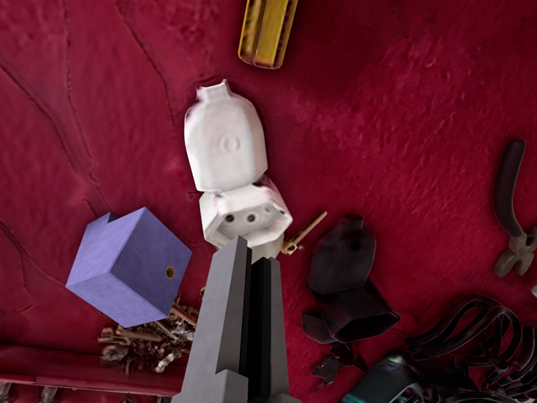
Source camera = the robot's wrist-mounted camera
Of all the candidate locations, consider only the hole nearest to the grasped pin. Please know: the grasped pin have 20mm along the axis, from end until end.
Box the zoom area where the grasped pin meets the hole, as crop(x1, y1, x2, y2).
crop(110, 230, 230, 350)
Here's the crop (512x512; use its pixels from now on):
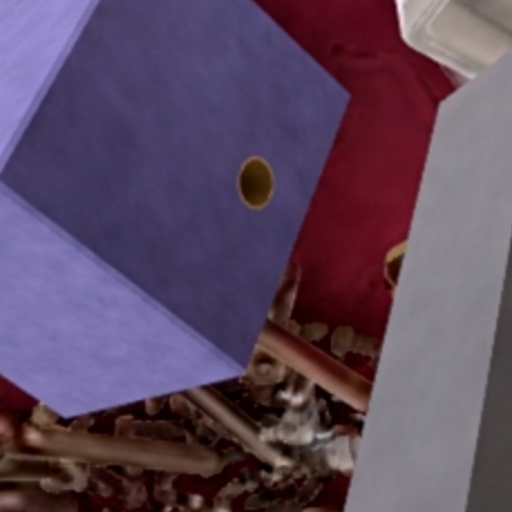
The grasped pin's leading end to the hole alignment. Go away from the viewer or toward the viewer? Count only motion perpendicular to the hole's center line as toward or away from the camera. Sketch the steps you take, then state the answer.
Leading end at (393, 272), hole at (256, 182)
Gap along the axis ≈ 19.1 mm
Pushed straight in, it lands at (234, 314)
Its miss has a component of 51.4 px toward the viewer
Scale that way ≈ 7.89 px/mm
Offset = 51.4 / 7.89 = 6.5 mm
Final answer: Away
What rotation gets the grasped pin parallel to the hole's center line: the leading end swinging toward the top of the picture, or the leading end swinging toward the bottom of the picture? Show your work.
Leading end at (393, 272)
10 mm back along its center line: (474, 226)
If it were straight, that would be at (485, 247)
The difference has a component of 23.2 px toward the top of the picture
At about 12.22 px/mm, that's 23.2 / 12.22 = 1.9 mm
Its tail end leans asin(1.9 / 10) = 11° that way, so its leading end points toward the bottom of the picture
Final answer: Up
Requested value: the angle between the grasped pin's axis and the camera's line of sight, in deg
48
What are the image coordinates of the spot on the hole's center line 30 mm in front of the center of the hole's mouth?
(502, 104)
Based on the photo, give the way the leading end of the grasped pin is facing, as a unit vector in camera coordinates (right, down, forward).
[-0.75, 0.49, 0.43]
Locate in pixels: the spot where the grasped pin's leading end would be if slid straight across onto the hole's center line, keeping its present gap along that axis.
(407, 134)
